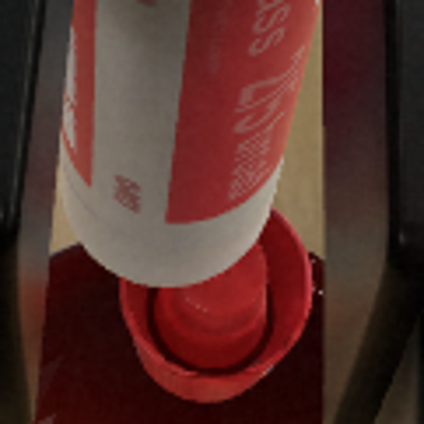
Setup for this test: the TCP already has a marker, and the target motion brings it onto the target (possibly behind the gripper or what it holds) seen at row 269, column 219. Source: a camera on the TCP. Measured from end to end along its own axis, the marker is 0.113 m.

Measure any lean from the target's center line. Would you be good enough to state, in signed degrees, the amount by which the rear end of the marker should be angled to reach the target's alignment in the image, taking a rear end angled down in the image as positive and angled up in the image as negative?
+2.8°
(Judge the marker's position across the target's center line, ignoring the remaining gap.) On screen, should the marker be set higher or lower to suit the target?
lower
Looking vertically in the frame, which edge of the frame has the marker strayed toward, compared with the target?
The top edge
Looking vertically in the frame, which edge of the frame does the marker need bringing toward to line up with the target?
The bottom edge
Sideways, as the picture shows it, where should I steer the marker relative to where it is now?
Further right
